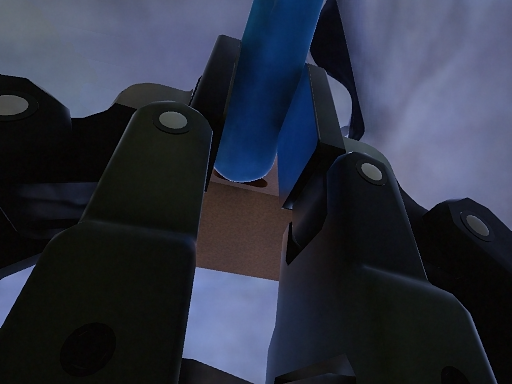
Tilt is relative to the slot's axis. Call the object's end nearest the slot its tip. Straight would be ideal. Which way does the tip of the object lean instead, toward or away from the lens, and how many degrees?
Away from the lens, 15°
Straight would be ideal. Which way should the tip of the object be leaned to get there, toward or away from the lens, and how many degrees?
Toward the lens, 15°
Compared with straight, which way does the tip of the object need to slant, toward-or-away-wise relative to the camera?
Toward the camera
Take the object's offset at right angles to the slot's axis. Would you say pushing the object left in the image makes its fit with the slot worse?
Yes
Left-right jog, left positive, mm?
-3 mm
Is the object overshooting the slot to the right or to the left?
left
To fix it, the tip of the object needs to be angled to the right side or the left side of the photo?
It needs to be angled to the right side.
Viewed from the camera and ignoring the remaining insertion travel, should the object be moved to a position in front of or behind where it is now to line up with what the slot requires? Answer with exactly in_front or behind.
behind
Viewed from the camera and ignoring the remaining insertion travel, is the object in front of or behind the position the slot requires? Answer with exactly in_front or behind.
in_front
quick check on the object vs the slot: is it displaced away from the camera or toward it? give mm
toward the camera, 14 mm
